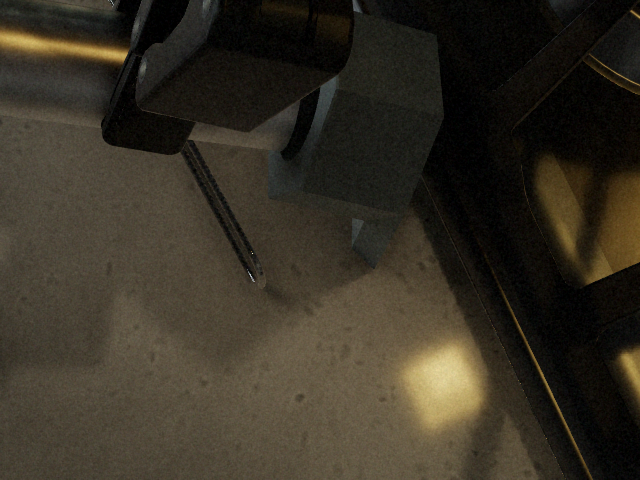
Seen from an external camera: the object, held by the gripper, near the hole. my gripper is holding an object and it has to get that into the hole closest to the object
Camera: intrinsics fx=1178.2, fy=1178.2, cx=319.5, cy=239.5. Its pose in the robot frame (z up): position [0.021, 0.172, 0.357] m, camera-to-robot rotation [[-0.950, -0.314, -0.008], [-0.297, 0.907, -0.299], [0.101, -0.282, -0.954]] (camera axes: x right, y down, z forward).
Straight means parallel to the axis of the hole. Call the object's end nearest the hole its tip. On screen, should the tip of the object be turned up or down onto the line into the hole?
down
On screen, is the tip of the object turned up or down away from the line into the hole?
up
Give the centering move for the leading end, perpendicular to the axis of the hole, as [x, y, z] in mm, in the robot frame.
[-0.5, 2.0, 0.5]
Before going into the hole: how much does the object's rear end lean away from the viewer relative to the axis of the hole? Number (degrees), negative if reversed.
2
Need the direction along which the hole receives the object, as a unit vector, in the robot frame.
[-0.94, -0.18, -0.27]
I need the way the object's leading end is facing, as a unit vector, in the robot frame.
[-0.94, -0.27, -0.20]
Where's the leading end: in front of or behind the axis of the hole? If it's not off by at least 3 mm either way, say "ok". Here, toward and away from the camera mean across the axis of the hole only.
ok
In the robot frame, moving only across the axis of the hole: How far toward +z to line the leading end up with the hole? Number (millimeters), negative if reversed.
0.5
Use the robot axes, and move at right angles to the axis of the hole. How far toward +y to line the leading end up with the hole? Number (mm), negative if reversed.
2.0
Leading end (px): (287, 95)
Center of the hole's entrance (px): (299, 105)
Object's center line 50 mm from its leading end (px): (105, 69)
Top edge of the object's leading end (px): (295, 39)
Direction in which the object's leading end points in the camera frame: [0.95, 0.10, 0.28]
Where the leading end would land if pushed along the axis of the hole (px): (299, 99)
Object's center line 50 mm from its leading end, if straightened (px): (109, 49)
